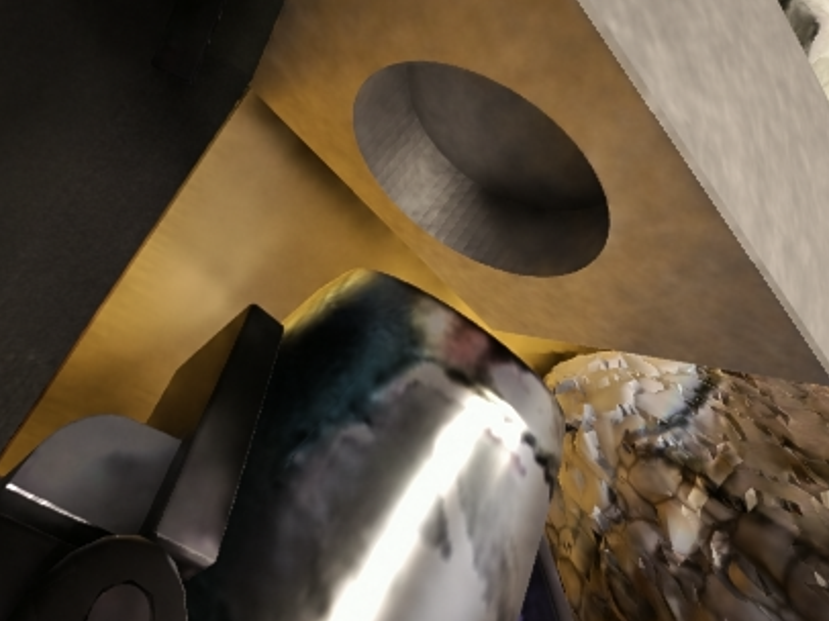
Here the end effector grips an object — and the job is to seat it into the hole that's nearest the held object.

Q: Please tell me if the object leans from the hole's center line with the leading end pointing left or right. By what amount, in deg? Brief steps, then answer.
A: Leading end at [447, 343]
50 mm back along its center line: [307, 556]
If it were straight, that would be at [308, 559]
The difference has a component of 1.7 px left
At about 5.42 px/mm, that's 1.7 / 5.42 = 0.3 mm
Its rear end leans asin(0.3 / 50) = 0° that way
Answer: 0°

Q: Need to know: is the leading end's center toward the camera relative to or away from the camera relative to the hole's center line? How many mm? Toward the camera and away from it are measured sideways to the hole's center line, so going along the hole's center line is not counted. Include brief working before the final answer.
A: Leading end at [447, 343], hole at [463, 186]
Gap along the axis ≈ 32.8 mm
Pushed straight in, it lands at [514, 239]
Its miss has a component of 16.5 px away from the camera
Scale that way ≈ 2.08 px/mm
Offset = 16.5 / 2.08 = 7.9 mm
Answer: away, 7.9 mm

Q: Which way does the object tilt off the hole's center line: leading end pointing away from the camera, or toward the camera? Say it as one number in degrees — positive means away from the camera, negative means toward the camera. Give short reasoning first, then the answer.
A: If it were straight, the object would be seen about 76° from end-on
It's seen about 77° from end-on
Its rear end leans 77 - 76 = 1° away from the camera, so its leading end points toward the camera
Answer: -1

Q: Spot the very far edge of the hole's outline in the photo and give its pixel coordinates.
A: [436, 239]
